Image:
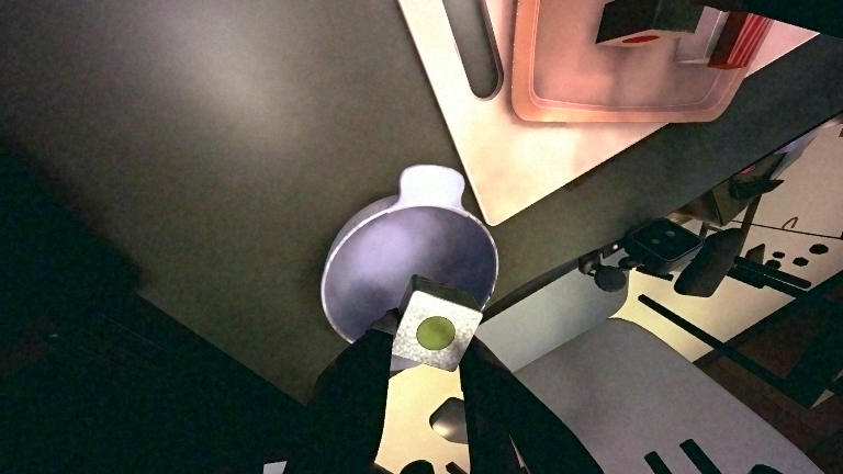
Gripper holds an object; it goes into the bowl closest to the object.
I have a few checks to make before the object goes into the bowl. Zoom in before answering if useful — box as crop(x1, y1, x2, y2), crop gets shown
crop(270, 80, 620, 430)
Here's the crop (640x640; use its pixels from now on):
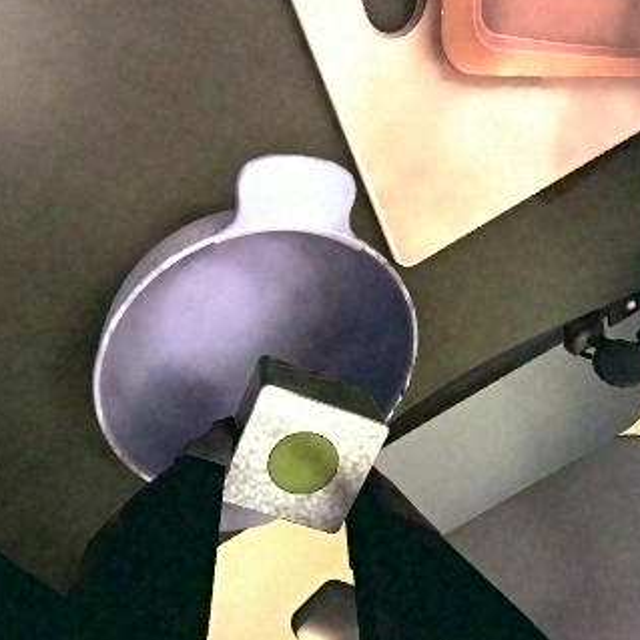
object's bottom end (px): [293, 422]
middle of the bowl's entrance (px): [269, 382]
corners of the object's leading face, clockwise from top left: [260, 351], [371, 390], [323, 486], [217, 454]
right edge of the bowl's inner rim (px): [411, 317]
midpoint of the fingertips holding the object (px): [288, 440]
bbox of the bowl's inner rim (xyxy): [100, 231, 413, 497]
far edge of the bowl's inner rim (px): [312, 479]
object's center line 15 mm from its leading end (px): [299, 450]
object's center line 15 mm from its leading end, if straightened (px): [309, 457]
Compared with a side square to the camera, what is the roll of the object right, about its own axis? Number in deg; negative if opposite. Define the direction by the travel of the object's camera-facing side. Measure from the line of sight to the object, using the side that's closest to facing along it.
33
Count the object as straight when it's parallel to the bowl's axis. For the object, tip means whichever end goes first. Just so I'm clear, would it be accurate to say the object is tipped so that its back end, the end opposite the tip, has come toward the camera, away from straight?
Yes
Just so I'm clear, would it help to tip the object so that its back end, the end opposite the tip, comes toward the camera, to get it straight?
No
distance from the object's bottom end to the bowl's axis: 2.6 mm
